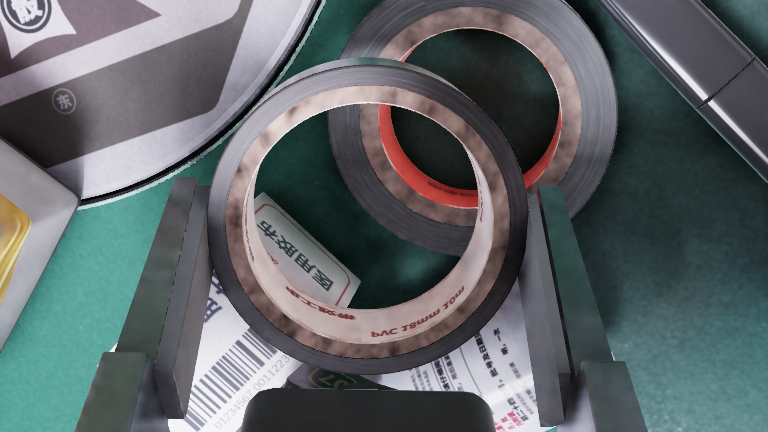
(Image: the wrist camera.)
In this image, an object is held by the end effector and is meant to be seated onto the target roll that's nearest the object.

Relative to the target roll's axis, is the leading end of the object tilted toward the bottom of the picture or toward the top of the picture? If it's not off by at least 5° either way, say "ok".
ok
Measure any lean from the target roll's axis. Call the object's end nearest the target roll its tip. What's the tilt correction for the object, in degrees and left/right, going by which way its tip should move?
12° right
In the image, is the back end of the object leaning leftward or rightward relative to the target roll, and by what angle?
Rightward, 12°
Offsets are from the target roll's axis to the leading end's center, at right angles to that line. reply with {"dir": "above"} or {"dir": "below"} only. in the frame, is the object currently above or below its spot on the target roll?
{"dir": "below"}
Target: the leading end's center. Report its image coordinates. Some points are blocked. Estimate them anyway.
(366, 204)
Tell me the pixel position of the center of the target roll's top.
(468, 121)
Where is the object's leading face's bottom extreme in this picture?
(367, 338)
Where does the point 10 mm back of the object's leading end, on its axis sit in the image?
(367, 216)
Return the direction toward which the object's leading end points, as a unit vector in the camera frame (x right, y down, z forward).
[-0.04, -0.26, 0.97]
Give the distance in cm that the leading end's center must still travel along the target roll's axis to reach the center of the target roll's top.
Hard to tell from nearly end-on: probably 1.50 to 3.40 cm. A look from the side would settle it.
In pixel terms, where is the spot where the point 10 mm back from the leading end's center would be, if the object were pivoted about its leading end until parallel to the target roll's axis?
(356, 218)
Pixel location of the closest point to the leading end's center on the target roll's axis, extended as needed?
(461, 138)
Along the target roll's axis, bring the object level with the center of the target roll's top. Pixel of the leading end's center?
(382, 181)
